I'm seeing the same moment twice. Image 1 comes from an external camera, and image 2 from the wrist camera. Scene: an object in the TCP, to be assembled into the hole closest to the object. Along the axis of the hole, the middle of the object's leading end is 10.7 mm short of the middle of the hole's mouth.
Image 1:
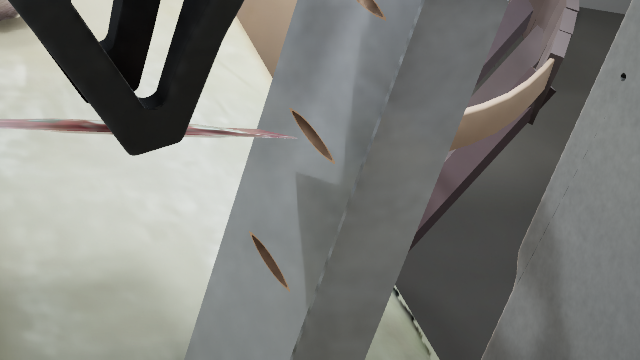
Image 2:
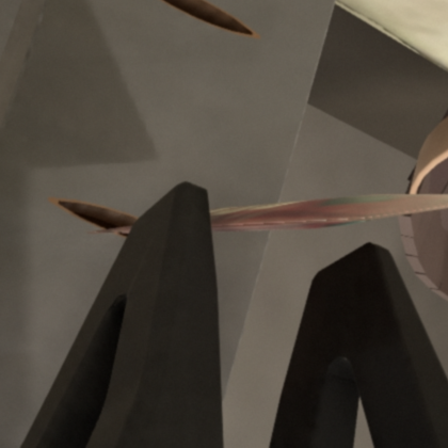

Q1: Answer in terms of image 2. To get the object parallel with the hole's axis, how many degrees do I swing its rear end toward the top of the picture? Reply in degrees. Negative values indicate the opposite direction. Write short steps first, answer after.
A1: Leading end at (147, 224)
50 mm back along its center line: (286, 214)
If it were straight, that would be at (287, 210)
The difference has a component of 4.5 px toward the bottom of the picture
At about 7.84 px/mm, that's 4.5 / 7.84 = 0.6 mm
Its rear end leans asin(0.6 / 50) = 1° that way, so its leading end points toward the top of the picture
=> 1
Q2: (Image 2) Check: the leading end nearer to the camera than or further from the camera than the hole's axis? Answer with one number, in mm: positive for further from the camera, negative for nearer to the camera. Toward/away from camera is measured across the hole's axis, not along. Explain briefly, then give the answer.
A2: Image 2: leading end at (147, 224), hole at (125, 225)
Image 1: leading end at (278, 133), hole at (311, 135)
Let g be the gap along the axis, d the offset away from image 2's camera, and s the offset downward in image 2
s ≈ 0.2 mm
In image 2 it looks 3.7 mm out along the axis: 0.33 g + 0.94 d = 3.7
In image 1 it looks 9.2 mm out along the axis: 0.86 g + 0.51 d - 0.07 s = 9.2
Solving: g = 10.6 mm, d = 0.2 mm
=> 0.2
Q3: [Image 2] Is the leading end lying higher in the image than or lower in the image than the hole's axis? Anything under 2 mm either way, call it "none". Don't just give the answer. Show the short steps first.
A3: Leading end at (147, 224), hole at (125, 225)
Gap along the axis ≈ 10.7 mm
Pushed straight in, it lands at (126, 226)
Its miss has a component of 0.9 px toward the bottom of the picture
Scale that way ≈ 5.49 px/mm
Offset = 0.9 / 5.49 = 0.2 mm
=> none
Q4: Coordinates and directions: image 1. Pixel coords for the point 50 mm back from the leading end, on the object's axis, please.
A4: (110, 127)
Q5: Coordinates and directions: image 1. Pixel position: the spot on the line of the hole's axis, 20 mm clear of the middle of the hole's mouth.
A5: (249, 133)
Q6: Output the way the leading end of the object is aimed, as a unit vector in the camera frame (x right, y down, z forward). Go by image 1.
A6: [0.85, 0.01, 0.53]
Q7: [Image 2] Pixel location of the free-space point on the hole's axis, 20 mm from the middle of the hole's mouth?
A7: (166, 221)
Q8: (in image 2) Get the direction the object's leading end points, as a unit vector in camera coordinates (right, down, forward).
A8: [-0.50, 0.05, 0.87]
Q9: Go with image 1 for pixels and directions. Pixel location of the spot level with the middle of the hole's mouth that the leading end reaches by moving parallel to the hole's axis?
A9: (311, 134)
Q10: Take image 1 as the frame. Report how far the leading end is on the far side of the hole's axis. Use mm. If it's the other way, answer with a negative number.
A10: 0.1
